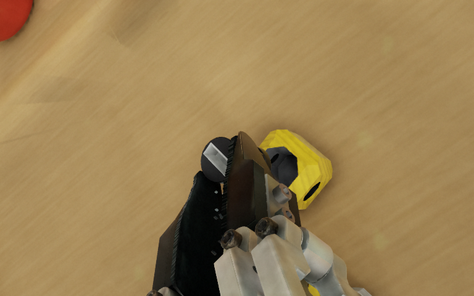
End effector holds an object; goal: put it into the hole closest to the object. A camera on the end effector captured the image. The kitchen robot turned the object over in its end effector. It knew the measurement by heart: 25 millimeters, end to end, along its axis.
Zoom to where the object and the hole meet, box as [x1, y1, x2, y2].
[190, 80, 320, 210]
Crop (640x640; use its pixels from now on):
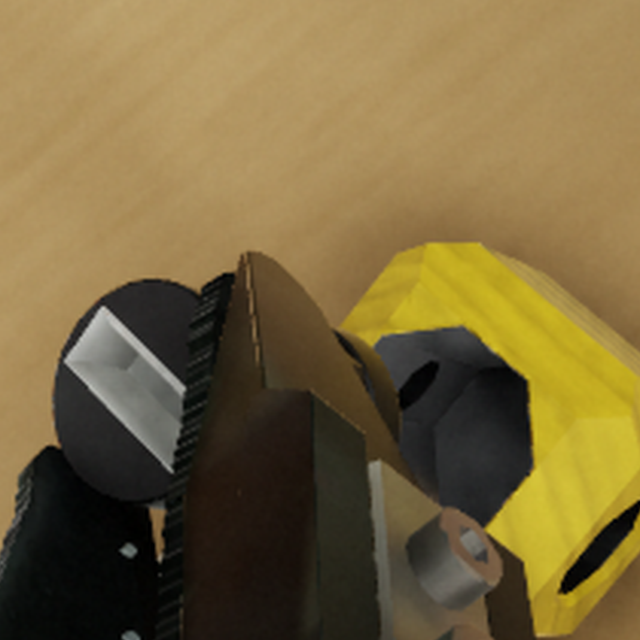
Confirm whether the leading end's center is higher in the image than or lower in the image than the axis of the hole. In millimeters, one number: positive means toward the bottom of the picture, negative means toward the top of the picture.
2
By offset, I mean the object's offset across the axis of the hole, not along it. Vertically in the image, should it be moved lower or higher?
Higher
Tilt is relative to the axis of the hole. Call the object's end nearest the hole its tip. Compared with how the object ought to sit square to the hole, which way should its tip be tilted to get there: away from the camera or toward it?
Away from the camera
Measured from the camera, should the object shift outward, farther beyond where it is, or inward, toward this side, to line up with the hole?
Inward
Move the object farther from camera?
No
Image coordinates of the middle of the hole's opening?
(428,433)
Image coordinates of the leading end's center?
(323,429)
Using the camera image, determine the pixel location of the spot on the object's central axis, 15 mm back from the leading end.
(219,407)
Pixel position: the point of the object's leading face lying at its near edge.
(406,449)
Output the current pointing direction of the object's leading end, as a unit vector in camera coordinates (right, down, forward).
[0.57, 0.15, 0.81]
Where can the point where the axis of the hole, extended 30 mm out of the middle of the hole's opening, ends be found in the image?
(283,398)
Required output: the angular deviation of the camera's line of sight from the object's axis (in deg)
33
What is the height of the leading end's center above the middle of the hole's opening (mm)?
7
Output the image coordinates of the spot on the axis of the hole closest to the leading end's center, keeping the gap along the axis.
(395,425)
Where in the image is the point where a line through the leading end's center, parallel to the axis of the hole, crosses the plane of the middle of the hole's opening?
(357,437)
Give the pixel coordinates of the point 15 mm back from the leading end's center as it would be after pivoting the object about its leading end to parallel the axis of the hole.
(247,413)
